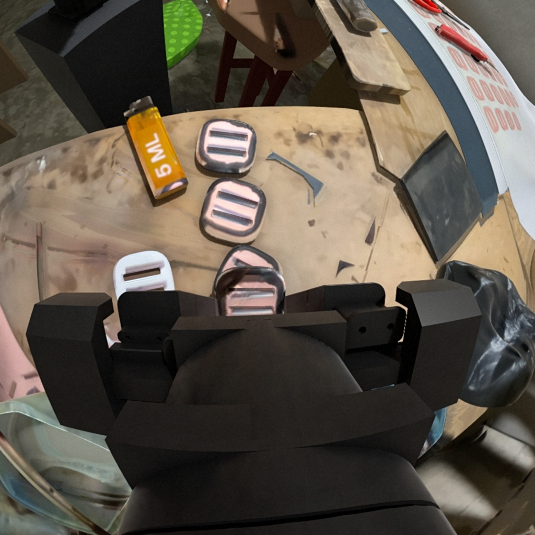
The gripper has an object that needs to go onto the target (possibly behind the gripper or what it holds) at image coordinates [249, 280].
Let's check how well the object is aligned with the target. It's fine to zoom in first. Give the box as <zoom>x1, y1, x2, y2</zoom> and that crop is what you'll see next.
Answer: <zoom>190, 220, 360, 390</zoom>
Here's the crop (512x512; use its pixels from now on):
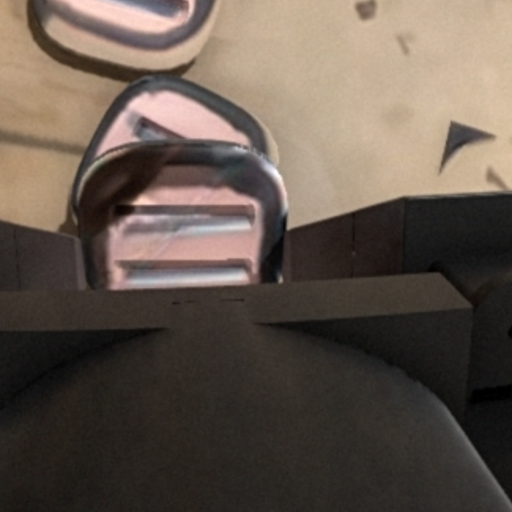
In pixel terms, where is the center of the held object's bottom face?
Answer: x=182, y=226
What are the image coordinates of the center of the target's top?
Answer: x=178, y=182
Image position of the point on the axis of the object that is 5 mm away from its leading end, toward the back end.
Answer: x=182, y=239
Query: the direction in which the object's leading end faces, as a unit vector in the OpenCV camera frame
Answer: [-0.06, -0.47, 0.88]
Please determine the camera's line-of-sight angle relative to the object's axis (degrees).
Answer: 34.0
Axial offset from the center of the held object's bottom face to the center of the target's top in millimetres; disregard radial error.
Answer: Can't tell exactly from nearly end-on: roughly 1 to 21 mm. A side view would settle it.
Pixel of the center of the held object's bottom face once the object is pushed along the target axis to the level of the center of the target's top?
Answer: x=173, y=220
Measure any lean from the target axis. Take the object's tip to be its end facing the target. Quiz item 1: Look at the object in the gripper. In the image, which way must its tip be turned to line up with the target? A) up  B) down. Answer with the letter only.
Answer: B
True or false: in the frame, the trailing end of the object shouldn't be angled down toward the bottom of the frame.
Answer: True
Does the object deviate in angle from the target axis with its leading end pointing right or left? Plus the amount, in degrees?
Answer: 9.6° right
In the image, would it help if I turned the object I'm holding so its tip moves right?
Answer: No
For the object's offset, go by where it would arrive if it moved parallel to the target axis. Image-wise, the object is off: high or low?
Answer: Low
